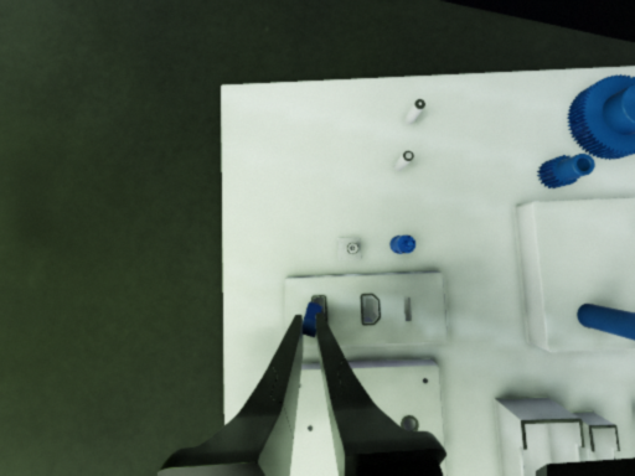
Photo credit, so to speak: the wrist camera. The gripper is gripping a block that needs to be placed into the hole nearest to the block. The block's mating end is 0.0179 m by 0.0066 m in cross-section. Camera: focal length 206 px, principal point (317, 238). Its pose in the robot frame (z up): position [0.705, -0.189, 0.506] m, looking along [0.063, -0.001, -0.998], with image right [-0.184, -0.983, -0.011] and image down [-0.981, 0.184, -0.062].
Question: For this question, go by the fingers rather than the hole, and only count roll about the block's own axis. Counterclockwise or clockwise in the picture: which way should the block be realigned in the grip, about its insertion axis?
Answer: counterclockwise

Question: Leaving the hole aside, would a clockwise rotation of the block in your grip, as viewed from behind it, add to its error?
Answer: Yes

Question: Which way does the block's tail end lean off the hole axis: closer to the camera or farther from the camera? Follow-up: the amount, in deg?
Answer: 0 degrees

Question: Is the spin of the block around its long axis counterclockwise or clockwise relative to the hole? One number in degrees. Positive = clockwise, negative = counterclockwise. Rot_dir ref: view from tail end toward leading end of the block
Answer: 19

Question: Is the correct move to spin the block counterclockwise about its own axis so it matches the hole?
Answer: yes

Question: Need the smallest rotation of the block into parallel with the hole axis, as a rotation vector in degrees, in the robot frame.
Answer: [0, 0, 0]

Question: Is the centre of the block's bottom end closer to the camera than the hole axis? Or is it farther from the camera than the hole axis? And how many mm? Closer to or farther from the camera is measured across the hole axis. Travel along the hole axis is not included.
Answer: farther, 2 mm

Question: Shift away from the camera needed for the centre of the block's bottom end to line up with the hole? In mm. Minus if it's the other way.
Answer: -2

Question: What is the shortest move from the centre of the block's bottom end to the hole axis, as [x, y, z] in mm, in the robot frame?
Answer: [1.0, -6.0, 0.0]
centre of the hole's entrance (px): (319, 311)
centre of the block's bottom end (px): (311, 314)
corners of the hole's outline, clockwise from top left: (313, 297), (323, 297), (325, 324), (314, 325)
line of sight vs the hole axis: 16 degrees
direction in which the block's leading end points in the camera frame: [0.01, 0.07, 1.00]

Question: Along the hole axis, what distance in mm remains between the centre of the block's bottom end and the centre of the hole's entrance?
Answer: Unclear from this far: probably 0 to 13 mm. A closer look would help.
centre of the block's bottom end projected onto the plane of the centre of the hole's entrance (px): (311, 314)
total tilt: 0 degrees
